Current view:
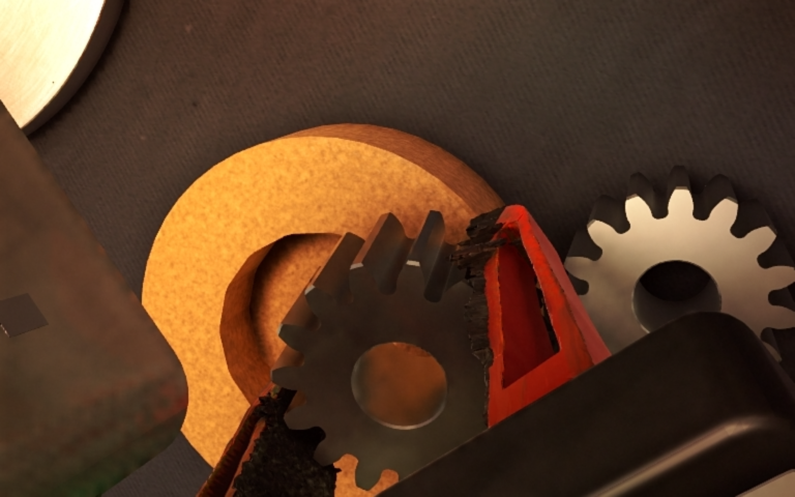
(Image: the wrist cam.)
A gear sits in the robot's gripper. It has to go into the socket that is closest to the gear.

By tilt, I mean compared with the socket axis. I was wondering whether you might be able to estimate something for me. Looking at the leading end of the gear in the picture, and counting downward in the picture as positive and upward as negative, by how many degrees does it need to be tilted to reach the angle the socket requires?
+6°
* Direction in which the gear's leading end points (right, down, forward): [0.17, -0.35, 0.92]
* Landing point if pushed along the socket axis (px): (440, 295)

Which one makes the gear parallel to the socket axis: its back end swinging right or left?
Left

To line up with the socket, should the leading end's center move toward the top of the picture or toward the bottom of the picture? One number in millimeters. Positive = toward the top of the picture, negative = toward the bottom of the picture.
-12.3
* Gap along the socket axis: 14.7 mm
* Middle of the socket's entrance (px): (323, 342)
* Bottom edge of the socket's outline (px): (325, 446)
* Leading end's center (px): (422, 319)
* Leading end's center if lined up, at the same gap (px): (297, 368)
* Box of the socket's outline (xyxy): [220, 233, 433, 447]
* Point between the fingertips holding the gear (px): (420, 329)

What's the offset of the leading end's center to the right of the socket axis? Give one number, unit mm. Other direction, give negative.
24.9

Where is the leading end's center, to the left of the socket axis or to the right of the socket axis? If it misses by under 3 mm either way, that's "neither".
Right
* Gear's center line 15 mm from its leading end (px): (409, 356)
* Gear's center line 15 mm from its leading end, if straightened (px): (400, 347)
